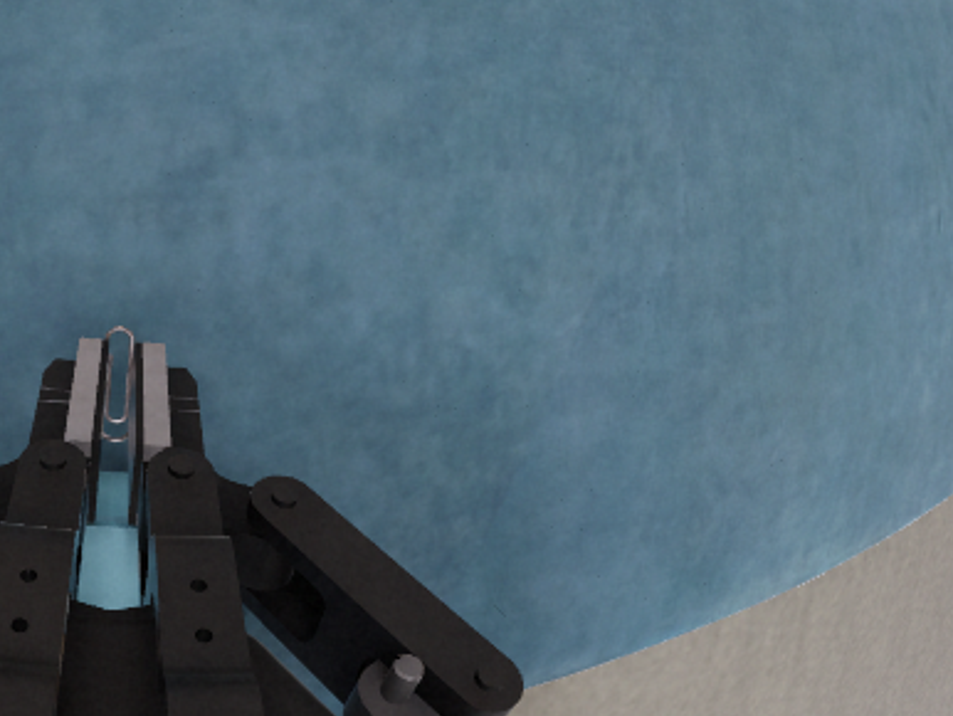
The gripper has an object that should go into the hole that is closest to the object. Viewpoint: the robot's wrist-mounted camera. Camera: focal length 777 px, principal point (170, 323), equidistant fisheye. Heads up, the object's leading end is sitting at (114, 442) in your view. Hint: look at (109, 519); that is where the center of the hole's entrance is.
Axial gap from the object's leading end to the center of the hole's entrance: 18.0 mm
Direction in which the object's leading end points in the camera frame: [-0.08, 0.98, 0.20]
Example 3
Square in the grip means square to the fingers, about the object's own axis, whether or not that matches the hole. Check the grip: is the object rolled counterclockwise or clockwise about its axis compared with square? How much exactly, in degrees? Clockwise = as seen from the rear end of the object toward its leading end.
Can't tell exactly from this view: probably between 24 deg clockwise and 11 deg counterclockwise. I'd look again from closer, or from another side.
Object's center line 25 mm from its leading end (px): (121, 340)
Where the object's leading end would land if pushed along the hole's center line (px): (109, 512)
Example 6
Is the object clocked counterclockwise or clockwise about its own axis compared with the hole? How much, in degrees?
Unclear from this view: somewhere between 8 deg clockwise and 27 deg counterclockwise. I'd look again from closer, or from another side.
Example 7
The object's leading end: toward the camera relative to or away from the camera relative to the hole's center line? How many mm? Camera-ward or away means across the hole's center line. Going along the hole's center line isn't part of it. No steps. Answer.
Away, 4.5 mm
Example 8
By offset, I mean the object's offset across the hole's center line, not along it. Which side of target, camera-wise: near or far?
Far.
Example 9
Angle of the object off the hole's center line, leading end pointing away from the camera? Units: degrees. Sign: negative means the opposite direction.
+6
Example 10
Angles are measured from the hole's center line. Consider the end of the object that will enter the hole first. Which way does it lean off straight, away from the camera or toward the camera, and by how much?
Away from the camera, 6°
